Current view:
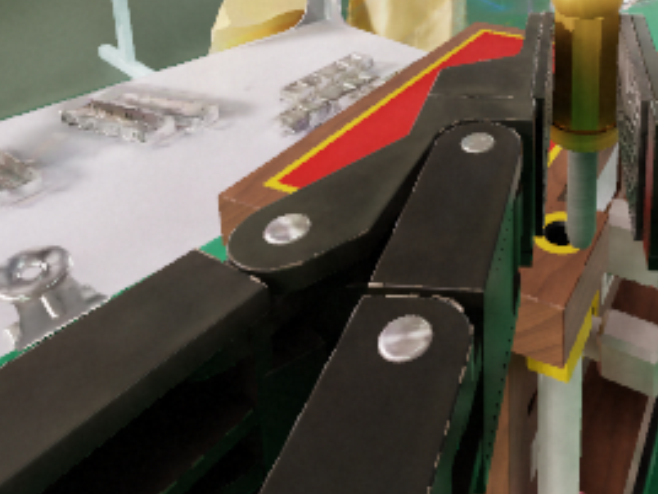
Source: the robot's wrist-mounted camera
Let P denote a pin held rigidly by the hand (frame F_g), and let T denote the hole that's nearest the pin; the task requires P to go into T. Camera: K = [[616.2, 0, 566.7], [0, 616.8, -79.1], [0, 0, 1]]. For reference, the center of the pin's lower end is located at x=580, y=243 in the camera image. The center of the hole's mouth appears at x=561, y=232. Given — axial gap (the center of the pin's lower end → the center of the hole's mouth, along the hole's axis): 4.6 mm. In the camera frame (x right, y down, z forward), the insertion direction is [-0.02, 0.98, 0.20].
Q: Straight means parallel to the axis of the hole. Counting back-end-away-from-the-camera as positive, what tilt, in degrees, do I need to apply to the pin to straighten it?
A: -2 degrees

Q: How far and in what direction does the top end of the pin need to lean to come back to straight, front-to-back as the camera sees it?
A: 2° toward the camera

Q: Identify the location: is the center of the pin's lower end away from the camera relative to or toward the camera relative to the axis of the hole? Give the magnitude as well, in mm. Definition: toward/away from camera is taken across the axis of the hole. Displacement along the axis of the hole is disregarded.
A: 9.0 mm toward
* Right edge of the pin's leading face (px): x=592, y=244
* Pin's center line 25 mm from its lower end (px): x=583, y=129
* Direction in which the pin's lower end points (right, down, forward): [-0.02, 0.98, 0.17]
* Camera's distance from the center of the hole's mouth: 15.1 cm
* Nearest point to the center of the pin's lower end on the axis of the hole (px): x=562, y=213
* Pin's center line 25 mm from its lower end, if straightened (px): x=583, y=131
